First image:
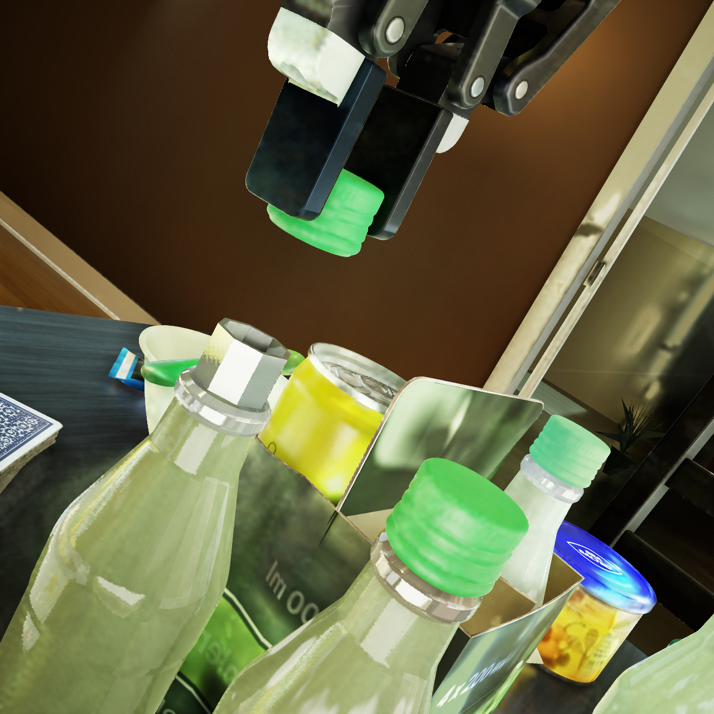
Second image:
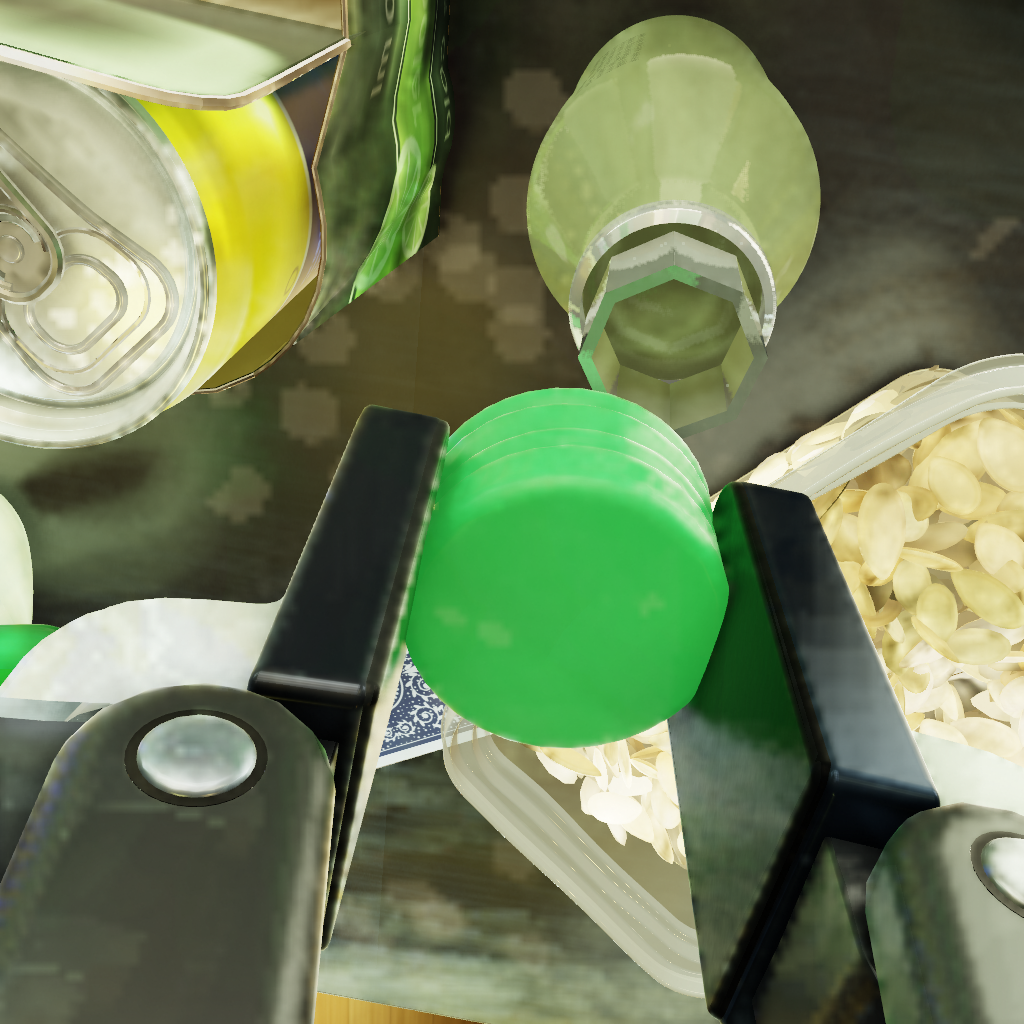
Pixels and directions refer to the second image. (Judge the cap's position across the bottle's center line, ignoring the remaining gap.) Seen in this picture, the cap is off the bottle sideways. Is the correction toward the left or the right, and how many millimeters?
Toward the right, 9.2 mm
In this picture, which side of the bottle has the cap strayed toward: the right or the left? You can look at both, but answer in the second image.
It has strayed toward the left.
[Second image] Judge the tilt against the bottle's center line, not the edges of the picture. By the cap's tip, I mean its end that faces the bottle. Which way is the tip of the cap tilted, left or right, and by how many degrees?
Left, 5 degrees
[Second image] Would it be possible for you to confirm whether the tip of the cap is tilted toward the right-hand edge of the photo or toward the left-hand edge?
It is tilted toward the left-hand edge.
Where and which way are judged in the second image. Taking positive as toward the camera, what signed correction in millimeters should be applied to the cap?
+5.1 mm
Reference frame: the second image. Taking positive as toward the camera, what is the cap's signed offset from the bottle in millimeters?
-5.1 mm
